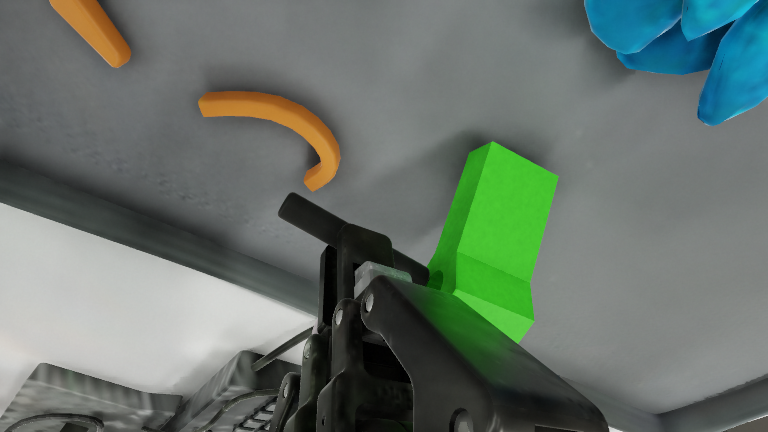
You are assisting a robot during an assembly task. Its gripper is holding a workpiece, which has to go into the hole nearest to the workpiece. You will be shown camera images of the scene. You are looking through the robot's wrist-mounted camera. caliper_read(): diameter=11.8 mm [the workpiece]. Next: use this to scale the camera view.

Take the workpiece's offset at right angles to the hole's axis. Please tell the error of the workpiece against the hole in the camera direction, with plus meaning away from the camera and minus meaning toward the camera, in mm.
+6 mm

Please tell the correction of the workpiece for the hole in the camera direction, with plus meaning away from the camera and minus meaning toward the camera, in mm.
-6 mm

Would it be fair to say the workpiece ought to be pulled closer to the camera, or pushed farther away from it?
pulled

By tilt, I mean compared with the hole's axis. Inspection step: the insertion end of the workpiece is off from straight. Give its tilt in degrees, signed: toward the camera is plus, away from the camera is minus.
2°

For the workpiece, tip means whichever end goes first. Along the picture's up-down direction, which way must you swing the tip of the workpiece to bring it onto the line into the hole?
Upward
